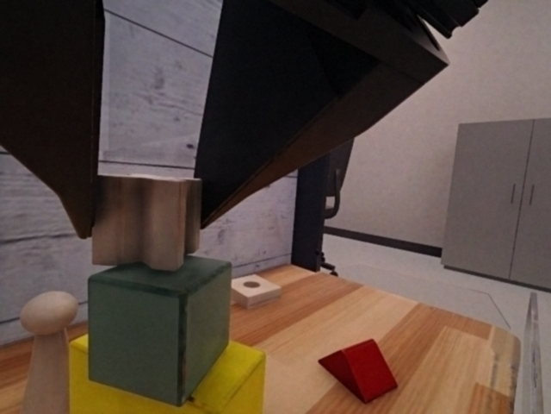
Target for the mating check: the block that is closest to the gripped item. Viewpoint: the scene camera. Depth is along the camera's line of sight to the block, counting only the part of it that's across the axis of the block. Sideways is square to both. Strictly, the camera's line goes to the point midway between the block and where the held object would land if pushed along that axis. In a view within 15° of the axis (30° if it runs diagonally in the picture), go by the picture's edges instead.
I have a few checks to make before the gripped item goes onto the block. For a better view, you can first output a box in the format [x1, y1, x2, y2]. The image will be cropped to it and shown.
[50, 70, 360, 380]
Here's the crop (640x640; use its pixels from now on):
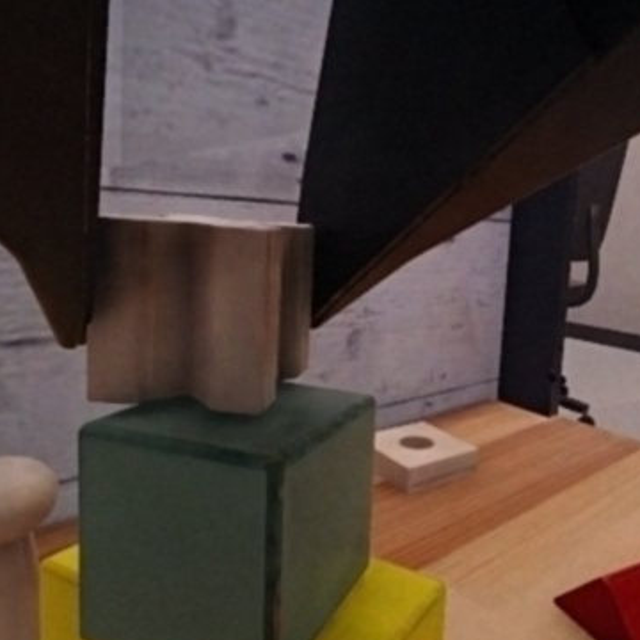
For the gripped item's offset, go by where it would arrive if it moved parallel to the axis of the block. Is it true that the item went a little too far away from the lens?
Yes
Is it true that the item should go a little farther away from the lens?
No
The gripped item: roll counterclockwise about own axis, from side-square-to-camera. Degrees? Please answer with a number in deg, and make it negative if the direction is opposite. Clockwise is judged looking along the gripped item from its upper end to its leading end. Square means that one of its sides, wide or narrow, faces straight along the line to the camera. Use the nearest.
-23.2
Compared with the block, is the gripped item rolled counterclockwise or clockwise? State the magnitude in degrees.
counterclockwise, 14.6°
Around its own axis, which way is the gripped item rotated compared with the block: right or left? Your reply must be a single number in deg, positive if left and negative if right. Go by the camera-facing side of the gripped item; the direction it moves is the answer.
-14.6
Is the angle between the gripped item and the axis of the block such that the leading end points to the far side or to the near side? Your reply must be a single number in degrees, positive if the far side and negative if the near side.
1.6
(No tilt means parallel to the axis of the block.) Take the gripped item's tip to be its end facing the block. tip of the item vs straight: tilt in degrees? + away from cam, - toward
+1.6°
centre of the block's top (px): (246,406)
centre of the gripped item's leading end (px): (211,383)
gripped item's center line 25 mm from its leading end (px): (215,220)
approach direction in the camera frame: [-0.07, 0.99, 0.10]
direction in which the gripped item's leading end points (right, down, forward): [-0.08, 0.99, 0.13]
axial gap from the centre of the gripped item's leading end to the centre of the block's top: 0.9 mm
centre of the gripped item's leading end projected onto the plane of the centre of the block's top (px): (211,388)
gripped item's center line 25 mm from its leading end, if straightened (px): (216,220)
